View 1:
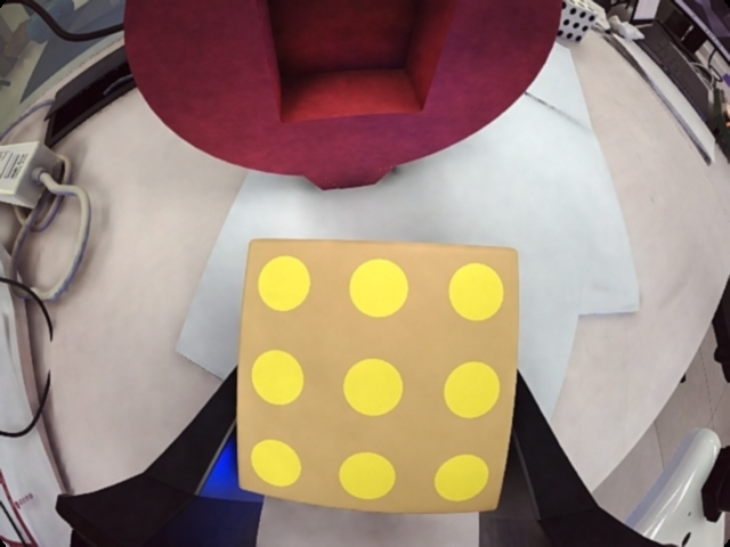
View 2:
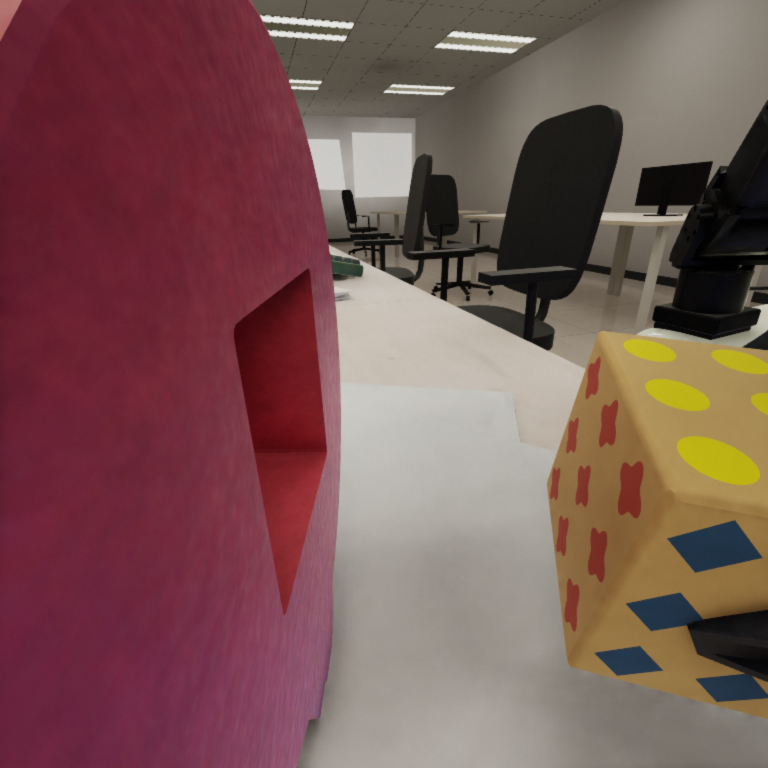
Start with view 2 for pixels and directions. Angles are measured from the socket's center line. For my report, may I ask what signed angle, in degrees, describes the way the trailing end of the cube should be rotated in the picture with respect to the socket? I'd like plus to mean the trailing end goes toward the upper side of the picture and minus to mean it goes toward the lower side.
+11°
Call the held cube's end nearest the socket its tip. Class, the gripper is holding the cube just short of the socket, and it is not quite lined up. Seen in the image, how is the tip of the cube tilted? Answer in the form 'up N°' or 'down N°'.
up 11°
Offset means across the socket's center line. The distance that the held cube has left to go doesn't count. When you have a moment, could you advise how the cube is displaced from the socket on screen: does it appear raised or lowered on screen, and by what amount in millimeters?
Lowered, 17 mm
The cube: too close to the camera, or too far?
Too far
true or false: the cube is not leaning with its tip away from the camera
false
